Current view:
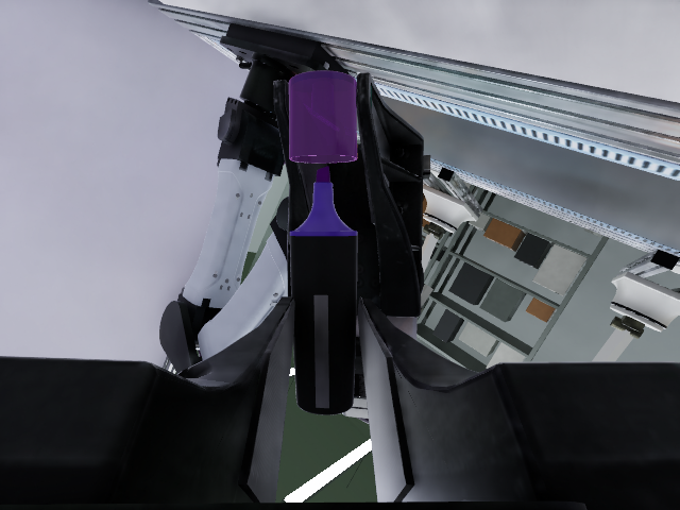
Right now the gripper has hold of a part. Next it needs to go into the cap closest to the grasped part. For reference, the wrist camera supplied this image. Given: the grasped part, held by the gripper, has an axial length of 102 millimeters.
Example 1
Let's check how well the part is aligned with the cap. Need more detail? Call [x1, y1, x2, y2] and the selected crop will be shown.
[250, 100, 380, 230]
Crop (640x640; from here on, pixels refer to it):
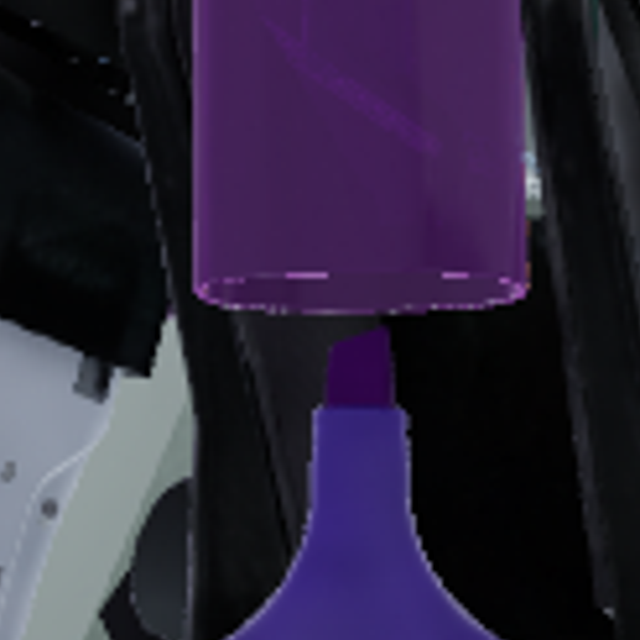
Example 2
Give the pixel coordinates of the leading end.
[360, 327]
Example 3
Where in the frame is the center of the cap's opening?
[360, 293]
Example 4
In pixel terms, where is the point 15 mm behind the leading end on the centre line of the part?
[362, 514]
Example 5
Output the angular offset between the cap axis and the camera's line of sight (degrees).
79
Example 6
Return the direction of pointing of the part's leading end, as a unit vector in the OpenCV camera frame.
[0.00, -1.00, -0.09]
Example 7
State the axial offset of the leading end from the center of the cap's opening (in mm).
2.4
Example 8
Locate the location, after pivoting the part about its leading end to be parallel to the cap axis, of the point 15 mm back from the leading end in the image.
[362, 514]
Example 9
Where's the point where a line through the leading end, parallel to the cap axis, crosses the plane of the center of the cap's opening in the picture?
[360, 297]
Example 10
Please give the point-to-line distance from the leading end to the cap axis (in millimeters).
1.5
